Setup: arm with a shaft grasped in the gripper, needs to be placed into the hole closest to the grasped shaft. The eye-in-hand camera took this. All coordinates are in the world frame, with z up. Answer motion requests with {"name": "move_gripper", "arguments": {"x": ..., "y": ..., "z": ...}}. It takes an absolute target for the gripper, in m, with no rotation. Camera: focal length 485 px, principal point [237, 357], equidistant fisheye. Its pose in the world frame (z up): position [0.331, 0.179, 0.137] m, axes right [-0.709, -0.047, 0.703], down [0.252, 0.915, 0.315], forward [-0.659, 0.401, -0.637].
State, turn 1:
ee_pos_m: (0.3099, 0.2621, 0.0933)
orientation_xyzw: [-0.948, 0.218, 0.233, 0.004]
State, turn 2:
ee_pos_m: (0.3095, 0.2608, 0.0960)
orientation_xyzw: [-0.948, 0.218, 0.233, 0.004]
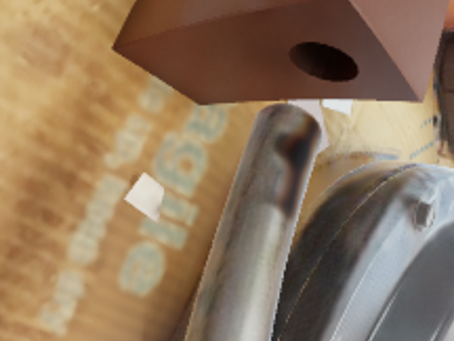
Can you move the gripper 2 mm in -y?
{"name": "move_gripper", "arguments": {"x": 0.3095, "y": 0.2588, "z": 0.0960}}
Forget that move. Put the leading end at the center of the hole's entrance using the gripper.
{"name": "move_gripper", "arguments": {"x": 0.3012, "y": 0.2471, "z": 0.0976}}
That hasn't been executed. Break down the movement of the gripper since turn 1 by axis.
(-0.0004, -0.0013, 0.0027)
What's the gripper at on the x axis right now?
0.3095 m
